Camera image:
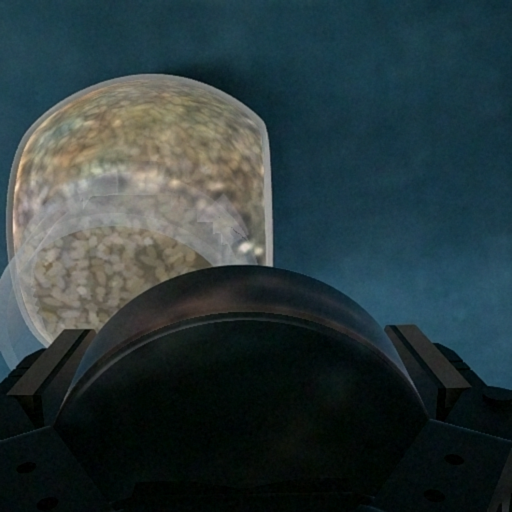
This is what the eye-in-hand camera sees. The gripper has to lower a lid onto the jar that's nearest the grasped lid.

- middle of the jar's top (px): (125, 332)
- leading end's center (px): (241, 421)
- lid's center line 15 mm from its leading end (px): (243, 472)
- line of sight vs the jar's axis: 35 degrees
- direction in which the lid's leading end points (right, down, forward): [-0.04, -0.33, 0.94]
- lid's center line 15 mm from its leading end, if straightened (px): (242, 480)
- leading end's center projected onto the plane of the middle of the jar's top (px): (241, 339)
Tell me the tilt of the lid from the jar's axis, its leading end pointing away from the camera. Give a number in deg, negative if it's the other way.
7
